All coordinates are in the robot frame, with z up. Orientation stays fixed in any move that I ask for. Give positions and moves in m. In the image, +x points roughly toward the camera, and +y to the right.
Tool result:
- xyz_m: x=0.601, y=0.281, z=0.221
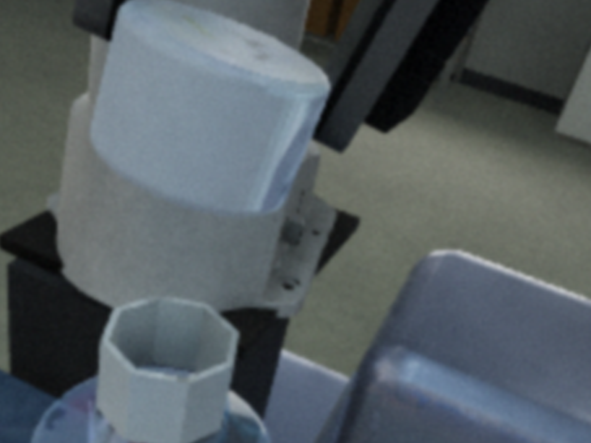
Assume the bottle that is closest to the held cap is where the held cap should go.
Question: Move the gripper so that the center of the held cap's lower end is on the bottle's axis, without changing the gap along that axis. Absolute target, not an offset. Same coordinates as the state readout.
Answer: x=0.598, y=0.282, z=0.221
